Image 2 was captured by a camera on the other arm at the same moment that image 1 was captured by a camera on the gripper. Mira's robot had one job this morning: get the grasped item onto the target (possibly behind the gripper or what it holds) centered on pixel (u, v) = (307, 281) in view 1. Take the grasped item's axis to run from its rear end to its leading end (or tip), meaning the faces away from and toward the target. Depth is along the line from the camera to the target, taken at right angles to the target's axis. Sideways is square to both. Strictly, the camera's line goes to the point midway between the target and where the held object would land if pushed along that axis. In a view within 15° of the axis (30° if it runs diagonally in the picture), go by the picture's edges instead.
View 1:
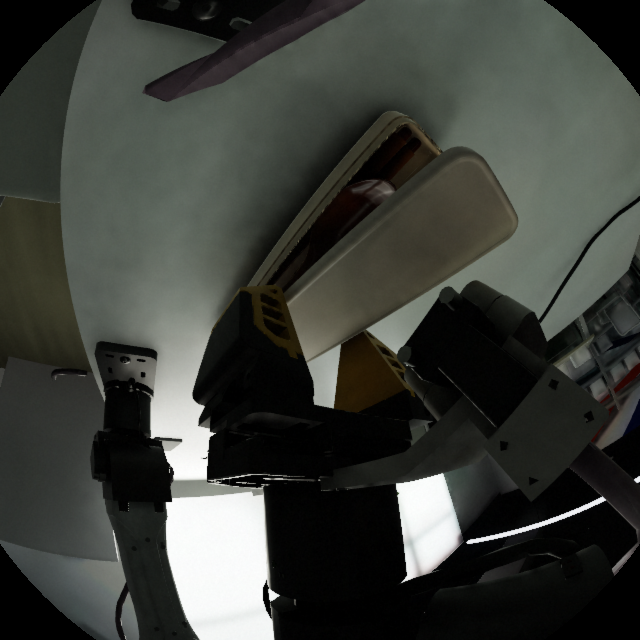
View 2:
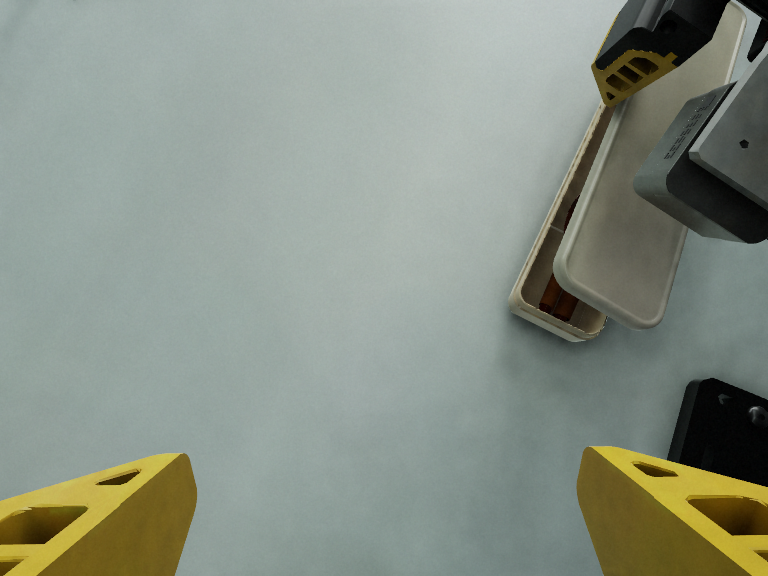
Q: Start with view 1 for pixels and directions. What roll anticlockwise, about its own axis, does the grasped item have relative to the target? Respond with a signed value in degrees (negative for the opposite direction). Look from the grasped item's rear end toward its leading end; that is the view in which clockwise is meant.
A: -1
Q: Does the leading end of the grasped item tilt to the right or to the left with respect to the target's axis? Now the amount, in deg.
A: right, 12 deg
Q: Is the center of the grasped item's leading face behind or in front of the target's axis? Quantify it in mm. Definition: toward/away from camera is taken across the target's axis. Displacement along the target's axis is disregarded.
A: in front, 2 mm
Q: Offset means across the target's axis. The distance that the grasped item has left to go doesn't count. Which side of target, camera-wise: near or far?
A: Near.
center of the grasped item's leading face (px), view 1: (317, 314)
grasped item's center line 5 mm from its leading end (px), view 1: (318, 321)
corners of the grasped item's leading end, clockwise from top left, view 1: (211, 366), (464, 133), (517, 220), (264, 381)
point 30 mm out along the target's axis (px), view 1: (317, 317)
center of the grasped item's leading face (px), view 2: (659, 127)
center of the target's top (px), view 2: (628, 153)
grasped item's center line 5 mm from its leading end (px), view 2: (667, 122)
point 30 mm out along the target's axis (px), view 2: (659, 124)
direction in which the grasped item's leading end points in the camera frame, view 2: [-0.23, 0.27, 0.93]
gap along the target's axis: 30 mm
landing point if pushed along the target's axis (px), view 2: (629, 156)
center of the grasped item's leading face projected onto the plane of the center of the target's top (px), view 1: (307, 279)
